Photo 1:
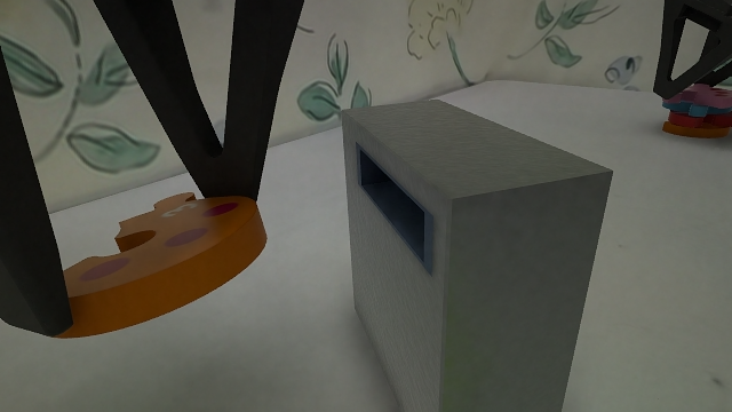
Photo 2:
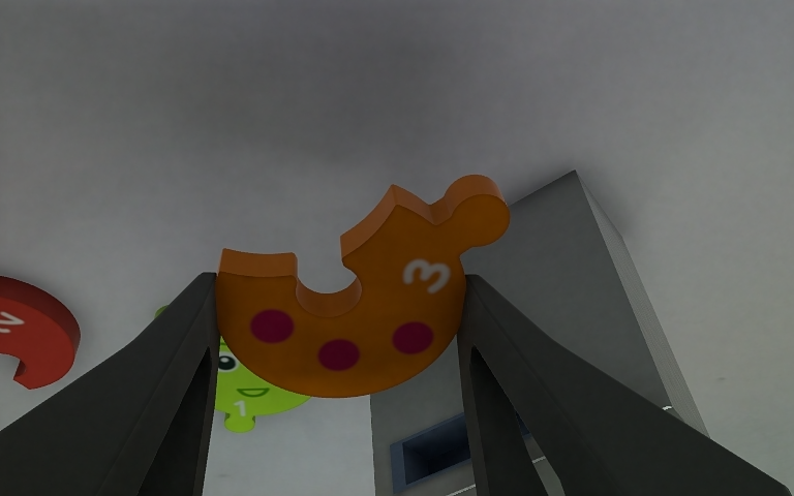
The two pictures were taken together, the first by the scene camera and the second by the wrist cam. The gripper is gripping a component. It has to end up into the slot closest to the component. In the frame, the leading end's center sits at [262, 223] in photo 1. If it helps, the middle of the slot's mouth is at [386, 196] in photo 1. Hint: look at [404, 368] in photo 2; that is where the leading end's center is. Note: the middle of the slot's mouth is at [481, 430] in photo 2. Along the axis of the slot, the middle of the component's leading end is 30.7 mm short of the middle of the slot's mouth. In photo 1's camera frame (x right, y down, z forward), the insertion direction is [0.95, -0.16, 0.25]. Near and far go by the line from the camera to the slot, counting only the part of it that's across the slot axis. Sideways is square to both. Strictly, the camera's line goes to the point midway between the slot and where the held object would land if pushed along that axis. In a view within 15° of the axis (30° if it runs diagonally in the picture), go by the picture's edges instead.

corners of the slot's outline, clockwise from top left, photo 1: [359, 148], [424, 212], [423, 262], [361, 185]
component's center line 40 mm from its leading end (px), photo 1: [82, 271]
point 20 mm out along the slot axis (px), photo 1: [307, 209]
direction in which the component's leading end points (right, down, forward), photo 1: [0.96, -0.26, 0.12]
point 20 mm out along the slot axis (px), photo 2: [435, 393]
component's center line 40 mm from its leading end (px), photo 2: [296, 240]
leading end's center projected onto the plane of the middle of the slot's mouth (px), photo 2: [477, 426]
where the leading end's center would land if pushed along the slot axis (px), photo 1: [387, 202]
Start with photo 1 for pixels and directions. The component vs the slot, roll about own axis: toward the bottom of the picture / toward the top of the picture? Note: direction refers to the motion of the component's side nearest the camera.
up
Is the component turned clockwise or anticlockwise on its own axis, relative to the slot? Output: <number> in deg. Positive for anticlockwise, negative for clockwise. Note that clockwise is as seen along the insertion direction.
8
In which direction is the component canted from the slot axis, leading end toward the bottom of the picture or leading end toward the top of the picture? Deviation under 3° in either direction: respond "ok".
up
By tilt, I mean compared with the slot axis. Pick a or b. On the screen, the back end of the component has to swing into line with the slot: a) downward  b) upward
b
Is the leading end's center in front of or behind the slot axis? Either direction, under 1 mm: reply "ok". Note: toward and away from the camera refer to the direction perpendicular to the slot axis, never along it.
ok
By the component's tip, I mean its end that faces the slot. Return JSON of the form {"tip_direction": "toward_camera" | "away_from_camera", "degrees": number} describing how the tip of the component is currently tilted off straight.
{"tip_direction": "toward_camera", "degrees": 8}
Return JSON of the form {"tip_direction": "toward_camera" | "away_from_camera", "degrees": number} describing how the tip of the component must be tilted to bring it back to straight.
{"tip_direction": "away_from_camera", "degrees": 8}
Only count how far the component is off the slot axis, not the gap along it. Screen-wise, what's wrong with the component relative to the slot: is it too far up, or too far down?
It's too far down on the screen.
